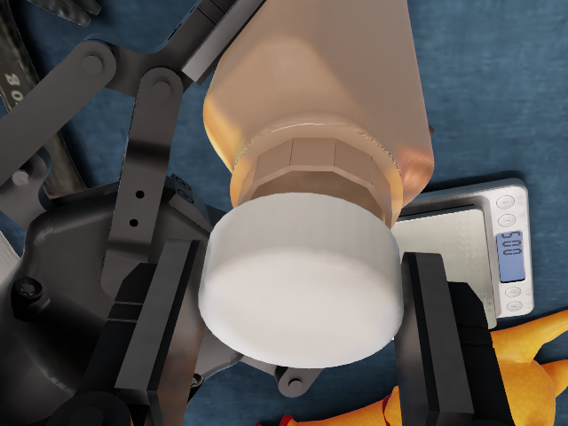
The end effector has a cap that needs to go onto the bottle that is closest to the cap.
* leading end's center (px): x=303, y=258
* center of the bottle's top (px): x=313, y=227
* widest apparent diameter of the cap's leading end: 191 px
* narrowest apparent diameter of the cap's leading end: 120 px
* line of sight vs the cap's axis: 52°
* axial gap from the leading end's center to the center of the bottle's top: 10 mm
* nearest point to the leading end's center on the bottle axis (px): x=311, y=258
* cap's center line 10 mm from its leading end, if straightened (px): x=300, y=293
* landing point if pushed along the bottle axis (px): x=306, y=227
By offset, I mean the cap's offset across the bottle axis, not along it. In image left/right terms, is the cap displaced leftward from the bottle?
Yes
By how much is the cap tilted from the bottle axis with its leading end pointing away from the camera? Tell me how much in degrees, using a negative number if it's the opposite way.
-7
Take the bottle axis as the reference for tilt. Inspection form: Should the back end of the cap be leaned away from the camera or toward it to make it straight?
The back end should be leaned 7° toward the camera.
